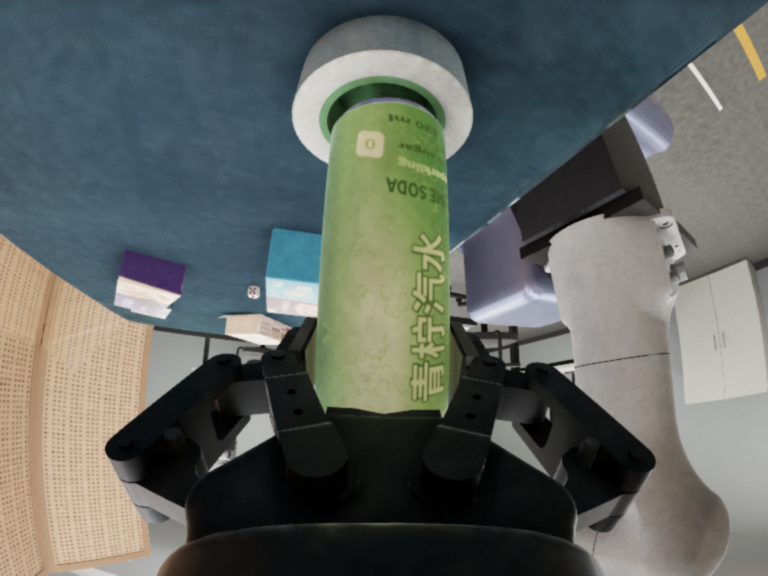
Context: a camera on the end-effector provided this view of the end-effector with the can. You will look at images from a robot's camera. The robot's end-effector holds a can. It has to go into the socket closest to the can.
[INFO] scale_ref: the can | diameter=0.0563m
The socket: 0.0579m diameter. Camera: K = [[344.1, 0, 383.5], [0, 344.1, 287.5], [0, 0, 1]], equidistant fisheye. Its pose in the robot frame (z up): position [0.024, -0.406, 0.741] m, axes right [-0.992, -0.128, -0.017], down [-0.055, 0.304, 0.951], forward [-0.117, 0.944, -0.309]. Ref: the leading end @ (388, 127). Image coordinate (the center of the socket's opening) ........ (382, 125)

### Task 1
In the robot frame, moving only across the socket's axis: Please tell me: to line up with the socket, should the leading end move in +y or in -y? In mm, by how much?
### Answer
+y, 3.9 mm
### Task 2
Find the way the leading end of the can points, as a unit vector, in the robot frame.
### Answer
[0.01, -0.16, -0.99]
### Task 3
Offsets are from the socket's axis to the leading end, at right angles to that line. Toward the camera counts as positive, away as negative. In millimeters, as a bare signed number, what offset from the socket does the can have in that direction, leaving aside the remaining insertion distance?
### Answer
3.6
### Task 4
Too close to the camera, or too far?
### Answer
Too close.
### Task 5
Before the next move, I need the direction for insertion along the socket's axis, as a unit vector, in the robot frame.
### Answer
[0.00, 0.00, -1.00]
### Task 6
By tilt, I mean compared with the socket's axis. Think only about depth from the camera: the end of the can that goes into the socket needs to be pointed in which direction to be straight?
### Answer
Away from the camera
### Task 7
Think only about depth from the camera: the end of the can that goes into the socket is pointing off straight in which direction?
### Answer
Toward the camera
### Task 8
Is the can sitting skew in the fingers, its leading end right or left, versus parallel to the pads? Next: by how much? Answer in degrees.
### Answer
0°
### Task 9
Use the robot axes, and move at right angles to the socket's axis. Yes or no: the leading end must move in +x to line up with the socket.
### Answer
Yes
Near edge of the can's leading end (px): (389, 96)
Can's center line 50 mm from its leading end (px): (386, 217)
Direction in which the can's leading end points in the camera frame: [0.02, -0.99, 0.16]
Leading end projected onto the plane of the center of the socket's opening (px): (388, 120)
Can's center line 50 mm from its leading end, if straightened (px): (387, 209)
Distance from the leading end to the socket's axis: 4.8 mm
